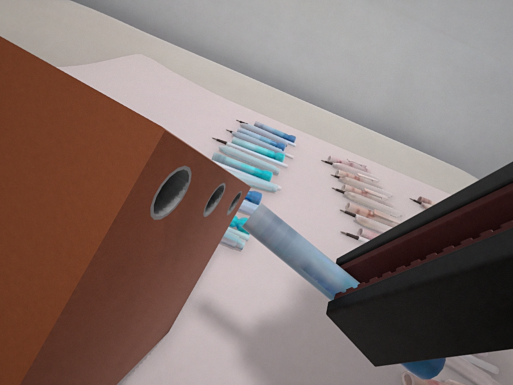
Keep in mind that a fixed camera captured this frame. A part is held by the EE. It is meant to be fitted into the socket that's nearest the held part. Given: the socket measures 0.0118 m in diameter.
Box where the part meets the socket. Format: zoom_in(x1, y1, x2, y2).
zoom_in(180, 140, 400, 360)
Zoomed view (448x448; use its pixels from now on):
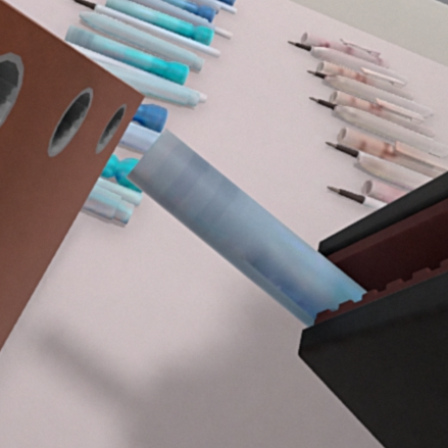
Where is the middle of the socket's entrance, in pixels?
(71, 122)
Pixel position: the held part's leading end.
(146, 152)
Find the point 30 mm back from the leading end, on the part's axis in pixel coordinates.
(287, 268)
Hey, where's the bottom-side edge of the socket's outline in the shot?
(53, 152)
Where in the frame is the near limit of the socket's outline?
(62, 117)
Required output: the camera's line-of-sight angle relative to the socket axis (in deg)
75°
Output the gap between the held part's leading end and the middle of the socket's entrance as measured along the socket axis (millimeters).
14.0 mm
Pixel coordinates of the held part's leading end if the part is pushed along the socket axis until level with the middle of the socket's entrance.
(75, 111)
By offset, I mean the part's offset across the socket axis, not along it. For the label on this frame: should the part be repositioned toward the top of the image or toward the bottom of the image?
Bottom
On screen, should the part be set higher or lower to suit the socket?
lower
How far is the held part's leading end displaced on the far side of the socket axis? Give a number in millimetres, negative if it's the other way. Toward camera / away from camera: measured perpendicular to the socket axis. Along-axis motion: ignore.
-1.6
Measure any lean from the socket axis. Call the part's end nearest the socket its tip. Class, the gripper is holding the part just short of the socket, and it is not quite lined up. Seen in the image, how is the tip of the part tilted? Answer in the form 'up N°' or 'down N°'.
up 9°
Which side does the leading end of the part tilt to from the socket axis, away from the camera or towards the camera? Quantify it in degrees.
towards, 7°
